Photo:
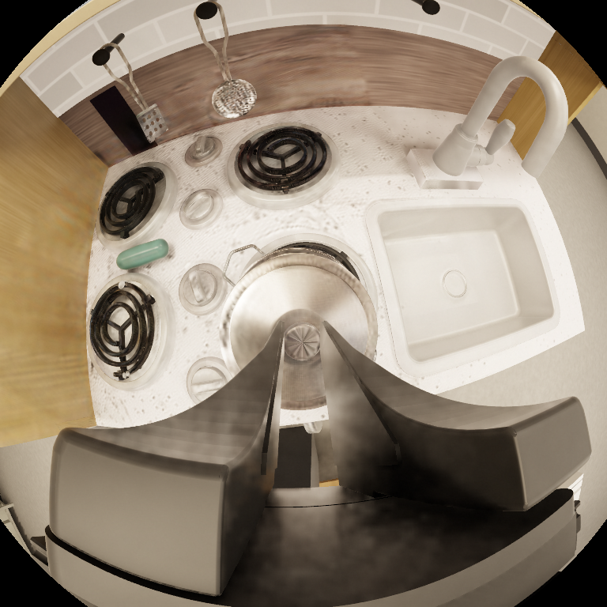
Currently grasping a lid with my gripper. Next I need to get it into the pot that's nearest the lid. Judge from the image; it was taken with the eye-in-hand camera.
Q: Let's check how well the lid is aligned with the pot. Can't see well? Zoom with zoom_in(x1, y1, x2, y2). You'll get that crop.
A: zoom_in(180, 190, 480, 490)
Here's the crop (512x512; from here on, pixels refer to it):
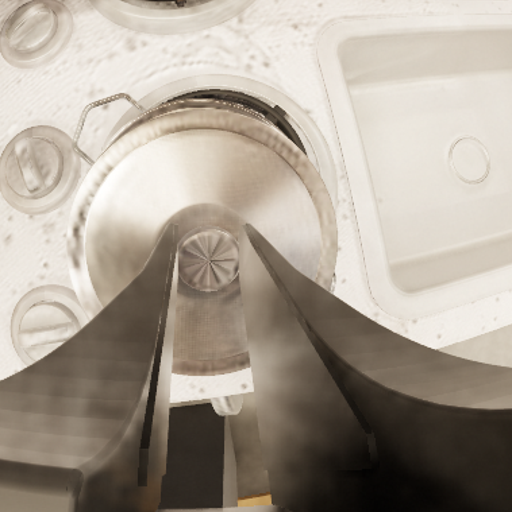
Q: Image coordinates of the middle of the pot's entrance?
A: (196, 209)
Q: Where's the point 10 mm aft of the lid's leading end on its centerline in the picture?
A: (207, 255)
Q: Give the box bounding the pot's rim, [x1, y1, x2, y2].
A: [86, 103, 311, 323]
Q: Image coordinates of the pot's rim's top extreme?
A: (197, 101)
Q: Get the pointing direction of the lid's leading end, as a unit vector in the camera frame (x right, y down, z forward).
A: [-0.08, -0.06, 0.99]
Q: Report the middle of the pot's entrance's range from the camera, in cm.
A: 18.5 cm
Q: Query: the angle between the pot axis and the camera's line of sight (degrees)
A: 9
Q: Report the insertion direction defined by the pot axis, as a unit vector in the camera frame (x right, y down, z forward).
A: [0.04, 0.18, 0.98]
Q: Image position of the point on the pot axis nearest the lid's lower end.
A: (189, 194)
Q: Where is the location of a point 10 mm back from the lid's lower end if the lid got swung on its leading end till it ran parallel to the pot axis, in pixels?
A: (203, 248)
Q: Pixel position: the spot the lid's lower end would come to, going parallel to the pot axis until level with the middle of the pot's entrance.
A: (209, 254)
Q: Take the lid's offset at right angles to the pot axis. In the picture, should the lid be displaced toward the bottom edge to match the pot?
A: No
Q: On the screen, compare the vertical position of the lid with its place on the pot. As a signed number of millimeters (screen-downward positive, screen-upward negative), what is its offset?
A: +19 mm
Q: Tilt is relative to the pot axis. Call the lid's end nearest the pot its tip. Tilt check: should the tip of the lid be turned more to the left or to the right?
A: right
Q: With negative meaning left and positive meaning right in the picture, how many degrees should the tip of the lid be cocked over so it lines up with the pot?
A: 7°
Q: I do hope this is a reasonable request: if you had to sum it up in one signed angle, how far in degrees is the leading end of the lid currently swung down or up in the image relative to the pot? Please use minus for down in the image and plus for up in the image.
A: +14°
